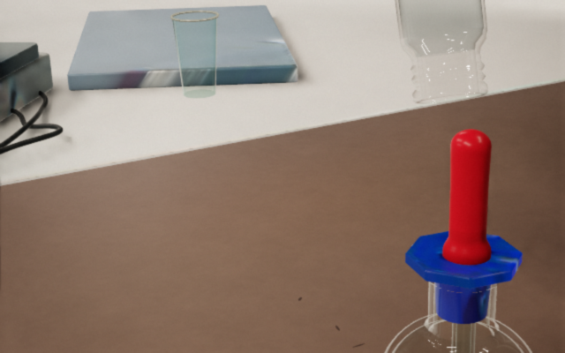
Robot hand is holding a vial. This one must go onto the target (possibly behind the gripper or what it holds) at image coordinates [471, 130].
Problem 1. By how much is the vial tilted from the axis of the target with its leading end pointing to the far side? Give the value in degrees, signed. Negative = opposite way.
-12

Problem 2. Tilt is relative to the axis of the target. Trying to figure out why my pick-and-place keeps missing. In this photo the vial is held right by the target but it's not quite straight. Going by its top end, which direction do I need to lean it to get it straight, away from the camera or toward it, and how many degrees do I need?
Toward the camera, 12°

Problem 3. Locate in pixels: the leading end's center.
[450, 98]

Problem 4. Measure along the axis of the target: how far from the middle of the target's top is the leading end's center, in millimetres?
11.1 mm

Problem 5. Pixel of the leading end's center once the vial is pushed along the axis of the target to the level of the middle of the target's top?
[449, 132]

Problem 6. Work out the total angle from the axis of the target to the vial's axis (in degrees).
14
